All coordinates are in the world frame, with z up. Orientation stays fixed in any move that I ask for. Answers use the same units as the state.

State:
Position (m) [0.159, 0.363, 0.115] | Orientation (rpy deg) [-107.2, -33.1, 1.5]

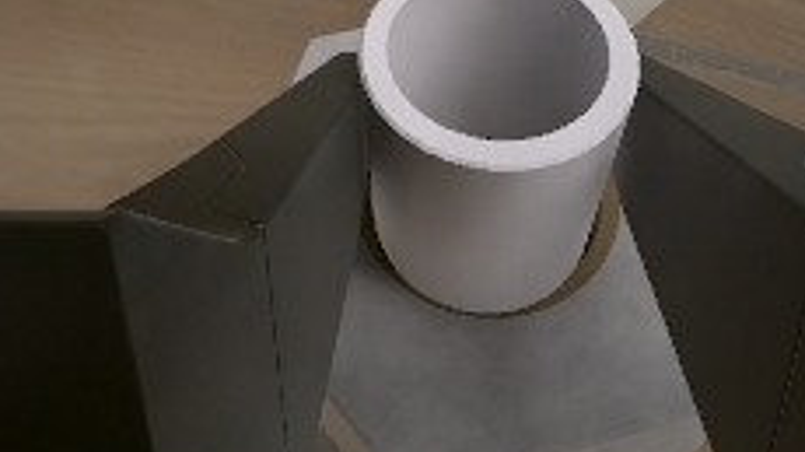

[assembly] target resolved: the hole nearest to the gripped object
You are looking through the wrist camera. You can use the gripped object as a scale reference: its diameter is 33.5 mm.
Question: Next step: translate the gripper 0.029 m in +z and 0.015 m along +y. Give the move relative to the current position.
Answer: [0.000, 0.015, 0.029]
